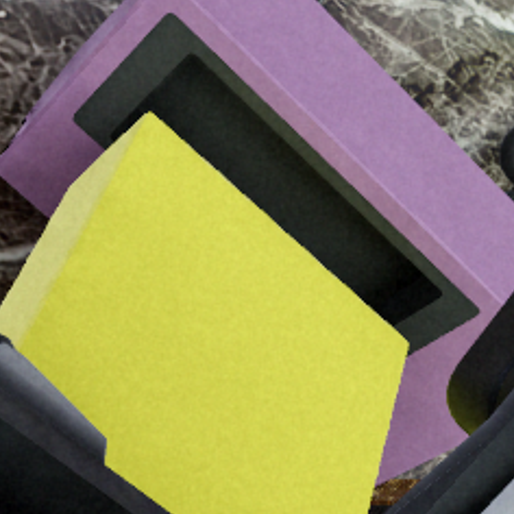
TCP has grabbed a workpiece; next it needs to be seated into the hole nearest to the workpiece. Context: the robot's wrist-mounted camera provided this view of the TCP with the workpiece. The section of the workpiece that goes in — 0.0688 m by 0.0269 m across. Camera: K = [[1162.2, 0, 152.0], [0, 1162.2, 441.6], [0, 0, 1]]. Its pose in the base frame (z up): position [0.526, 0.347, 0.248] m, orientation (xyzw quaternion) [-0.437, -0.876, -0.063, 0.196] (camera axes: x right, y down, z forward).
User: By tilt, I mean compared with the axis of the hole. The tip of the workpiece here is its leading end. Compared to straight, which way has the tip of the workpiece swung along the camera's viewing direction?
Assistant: Toward the camera
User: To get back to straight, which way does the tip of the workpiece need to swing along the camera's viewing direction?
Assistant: Away from the camera
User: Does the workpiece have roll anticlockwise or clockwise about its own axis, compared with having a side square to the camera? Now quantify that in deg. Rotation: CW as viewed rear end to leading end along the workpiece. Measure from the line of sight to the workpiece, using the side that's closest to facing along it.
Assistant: clockwise, 25°
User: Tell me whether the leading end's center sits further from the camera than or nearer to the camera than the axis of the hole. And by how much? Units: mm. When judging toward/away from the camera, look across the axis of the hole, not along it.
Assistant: further, 3 mm
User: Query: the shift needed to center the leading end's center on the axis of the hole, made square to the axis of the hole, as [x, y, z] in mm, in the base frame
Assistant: [-1.4, 0.9, 3.2]
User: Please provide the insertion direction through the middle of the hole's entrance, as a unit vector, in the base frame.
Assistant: [-0.91, 0.00, -0.41]
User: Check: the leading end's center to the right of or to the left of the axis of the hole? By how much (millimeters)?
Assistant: left, 2 mm
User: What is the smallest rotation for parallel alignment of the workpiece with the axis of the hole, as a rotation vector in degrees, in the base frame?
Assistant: [1, -1, -3]
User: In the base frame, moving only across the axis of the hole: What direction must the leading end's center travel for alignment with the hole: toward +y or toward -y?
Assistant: +y
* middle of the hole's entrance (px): [276, 215]
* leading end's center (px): [241, 263]
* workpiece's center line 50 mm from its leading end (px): [166, 452]
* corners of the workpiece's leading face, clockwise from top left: [68, 184], [150, 106], [412, 341], [317, 394]
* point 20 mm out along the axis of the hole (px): [248, 275]
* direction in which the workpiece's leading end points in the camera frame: [0.30, -0.73, 0.61]
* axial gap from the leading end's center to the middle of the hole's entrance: 15 mm
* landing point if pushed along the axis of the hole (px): [261, 221]
